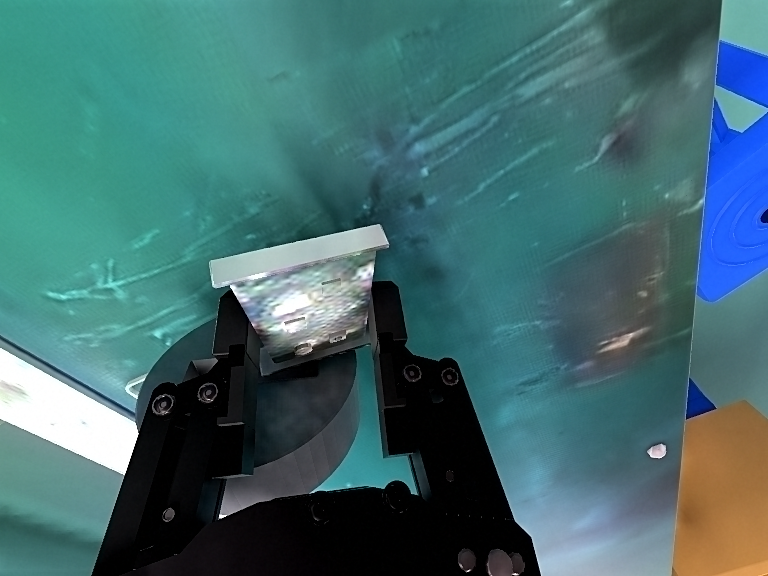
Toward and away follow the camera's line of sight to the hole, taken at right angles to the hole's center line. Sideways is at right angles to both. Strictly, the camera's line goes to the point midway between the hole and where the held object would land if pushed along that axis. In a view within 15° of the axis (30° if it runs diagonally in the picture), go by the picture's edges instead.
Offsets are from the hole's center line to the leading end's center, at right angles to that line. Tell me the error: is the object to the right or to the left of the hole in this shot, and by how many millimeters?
To the right, 25.4 millimeters

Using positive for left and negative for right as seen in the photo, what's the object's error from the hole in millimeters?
-25.4 mm

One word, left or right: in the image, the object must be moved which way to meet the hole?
left

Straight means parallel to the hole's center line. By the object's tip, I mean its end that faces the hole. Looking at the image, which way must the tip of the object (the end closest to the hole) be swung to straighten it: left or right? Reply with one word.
left

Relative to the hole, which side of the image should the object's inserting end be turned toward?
Left

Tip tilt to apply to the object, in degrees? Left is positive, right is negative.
+3°

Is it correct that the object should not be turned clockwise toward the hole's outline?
No

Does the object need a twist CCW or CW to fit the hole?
It needs a 13° twist CW.

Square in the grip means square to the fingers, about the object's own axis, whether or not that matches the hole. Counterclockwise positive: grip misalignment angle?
+13°

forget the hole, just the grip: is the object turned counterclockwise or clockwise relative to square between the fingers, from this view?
counterclockwise

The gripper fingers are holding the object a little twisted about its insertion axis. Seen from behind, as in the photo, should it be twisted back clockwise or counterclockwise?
Clockwise

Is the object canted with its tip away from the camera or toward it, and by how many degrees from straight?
Tip away from the camera, 25°

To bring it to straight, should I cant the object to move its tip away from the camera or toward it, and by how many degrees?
Tip toward the camera, 25°
